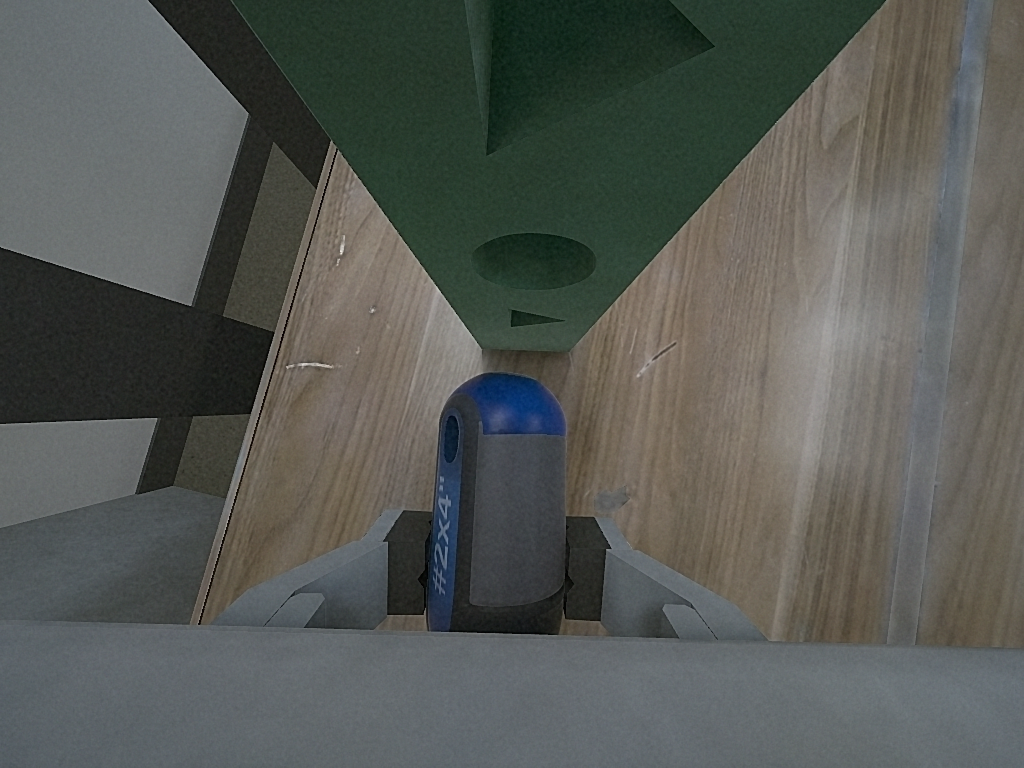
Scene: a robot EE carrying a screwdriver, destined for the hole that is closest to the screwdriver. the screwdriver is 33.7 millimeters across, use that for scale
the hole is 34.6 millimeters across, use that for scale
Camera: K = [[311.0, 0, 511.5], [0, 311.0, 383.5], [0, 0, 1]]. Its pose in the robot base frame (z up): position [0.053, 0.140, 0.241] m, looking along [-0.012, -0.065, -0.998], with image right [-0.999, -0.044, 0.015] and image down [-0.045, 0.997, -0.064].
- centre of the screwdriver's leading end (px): (505, 375)
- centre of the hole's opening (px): (532, 267)
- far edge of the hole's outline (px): (530, 290)
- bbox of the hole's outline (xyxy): [470, 233, 596, 289]
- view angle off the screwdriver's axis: 78°
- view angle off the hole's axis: 66°
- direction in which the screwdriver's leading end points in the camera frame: [0.04, -0.98, 0.18]
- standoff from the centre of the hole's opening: 0.030 m
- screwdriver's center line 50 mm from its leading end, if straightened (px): (497, 561)

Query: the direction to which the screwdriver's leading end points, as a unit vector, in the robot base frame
[0.00, -0.99, -0.12]

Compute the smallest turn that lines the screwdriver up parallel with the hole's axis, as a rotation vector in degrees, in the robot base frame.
[-7, 0, 0]

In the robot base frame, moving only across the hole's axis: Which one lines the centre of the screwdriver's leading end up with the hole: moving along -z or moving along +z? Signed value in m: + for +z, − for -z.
+0.002

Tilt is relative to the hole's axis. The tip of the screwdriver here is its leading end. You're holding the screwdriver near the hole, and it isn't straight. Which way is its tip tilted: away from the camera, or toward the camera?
away

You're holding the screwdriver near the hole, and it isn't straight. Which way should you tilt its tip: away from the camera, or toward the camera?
toward

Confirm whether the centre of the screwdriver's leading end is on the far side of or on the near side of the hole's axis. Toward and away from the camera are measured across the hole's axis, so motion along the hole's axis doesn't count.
far side

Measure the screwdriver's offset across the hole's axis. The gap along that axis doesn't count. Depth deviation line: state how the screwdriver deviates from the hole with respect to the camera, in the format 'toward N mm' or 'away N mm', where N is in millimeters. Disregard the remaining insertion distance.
away 1 mm
